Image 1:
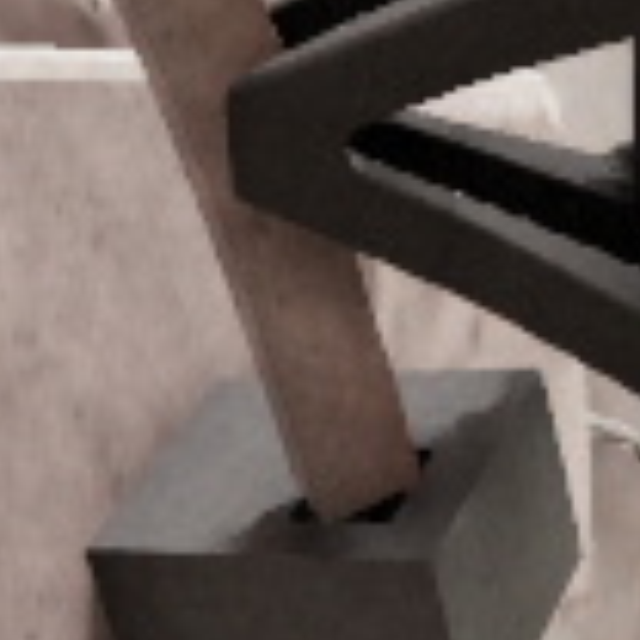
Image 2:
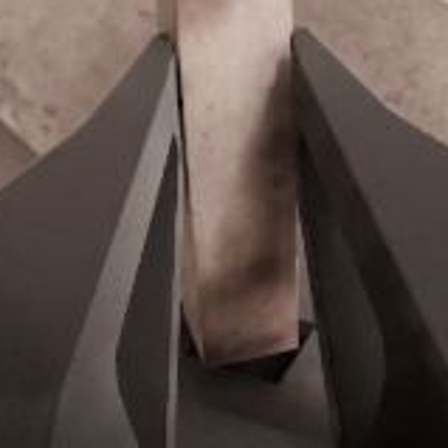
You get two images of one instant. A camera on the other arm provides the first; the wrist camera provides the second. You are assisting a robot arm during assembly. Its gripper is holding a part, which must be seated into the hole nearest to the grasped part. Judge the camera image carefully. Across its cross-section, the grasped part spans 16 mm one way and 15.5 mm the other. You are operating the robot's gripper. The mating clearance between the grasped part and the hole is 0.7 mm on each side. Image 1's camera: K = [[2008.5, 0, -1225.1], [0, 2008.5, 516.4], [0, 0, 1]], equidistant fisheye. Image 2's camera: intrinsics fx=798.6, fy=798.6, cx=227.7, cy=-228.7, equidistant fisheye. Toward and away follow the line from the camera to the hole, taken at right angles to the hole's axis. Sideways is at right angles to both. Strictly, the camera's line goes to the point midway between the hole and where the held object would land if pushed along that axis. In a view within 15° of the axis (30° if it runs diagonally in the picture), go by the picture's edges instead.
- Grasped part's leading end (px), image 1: [357, 479]
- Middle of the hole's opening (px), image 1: [361, 483]
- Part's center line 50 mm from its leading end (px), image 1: [241, 136]
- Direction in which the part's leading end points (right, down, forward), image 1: [0.55, 0.81, 0.19]
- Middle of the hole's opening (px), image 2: [251, 340]
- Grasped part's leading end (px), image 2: [239, 332]
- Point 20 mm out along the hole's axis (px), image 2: [250, 256]
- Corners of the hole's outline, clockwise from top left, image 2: [228, 300], [317, 323], [278, 384], [183, 354]
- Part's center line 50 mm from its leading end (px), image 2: [225, 85]
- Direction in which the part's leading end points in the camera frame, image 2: [0.05, 1.00, 0.06]
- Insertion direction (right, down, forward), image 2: [0.02, 1.00, 0.06]
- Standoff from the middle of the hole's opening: 2 mm
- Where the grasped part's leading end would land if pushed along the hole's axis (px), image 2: [239, 339]
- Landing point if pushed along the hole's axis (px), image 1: [360, 492]
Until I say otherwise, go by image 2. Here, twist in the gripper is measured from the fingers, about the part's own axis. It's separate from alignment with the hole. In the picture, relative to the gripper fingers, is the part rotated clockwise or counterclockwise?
It's rotated counterclockwise.
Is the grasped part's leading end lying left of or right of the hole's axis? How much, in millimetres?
Left, 2 mm
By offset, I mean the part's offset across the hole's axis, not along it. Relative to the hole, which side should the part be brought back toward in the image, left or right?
Right
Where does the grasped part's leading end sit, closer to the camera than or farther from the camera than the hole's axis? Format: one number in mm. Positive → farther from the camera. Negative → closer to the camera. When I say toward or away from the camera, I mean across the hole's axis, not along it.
0
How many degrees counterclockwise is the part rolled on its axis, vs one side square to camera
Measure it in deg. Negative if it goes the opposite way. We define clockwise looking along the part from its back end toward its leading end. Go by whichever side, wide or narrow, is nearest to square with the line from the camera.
14
